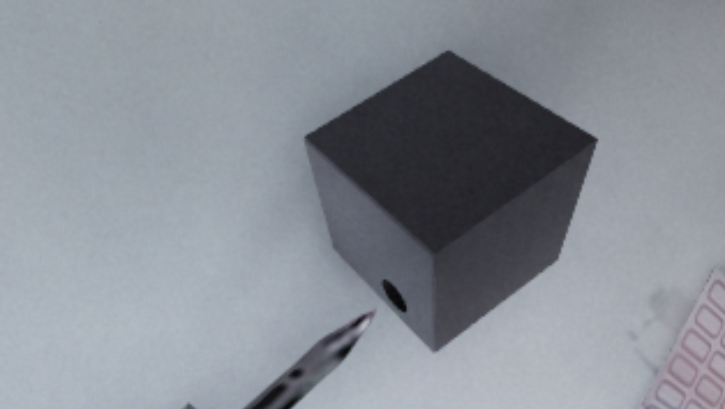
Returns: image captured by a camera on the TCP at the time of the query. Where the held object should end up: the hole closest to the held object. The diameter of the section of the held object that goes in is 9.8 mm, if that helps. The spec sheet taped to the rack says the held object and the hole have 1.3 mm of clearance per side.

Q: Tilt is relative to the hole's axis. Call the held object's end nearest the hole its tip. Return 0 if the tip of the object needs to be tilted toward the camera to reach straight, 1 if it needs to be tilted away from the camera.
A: 1

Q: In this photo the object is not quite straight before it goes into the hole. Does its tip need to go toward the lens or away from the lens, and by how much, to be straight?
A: Away from the lens, 11°

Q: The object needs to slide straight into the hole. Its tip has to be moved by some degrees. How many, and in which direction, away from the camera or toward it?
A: 11 degrees, away from the camera.

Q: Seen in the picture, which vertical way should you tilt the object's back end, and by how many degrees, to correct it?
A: Up, 6°
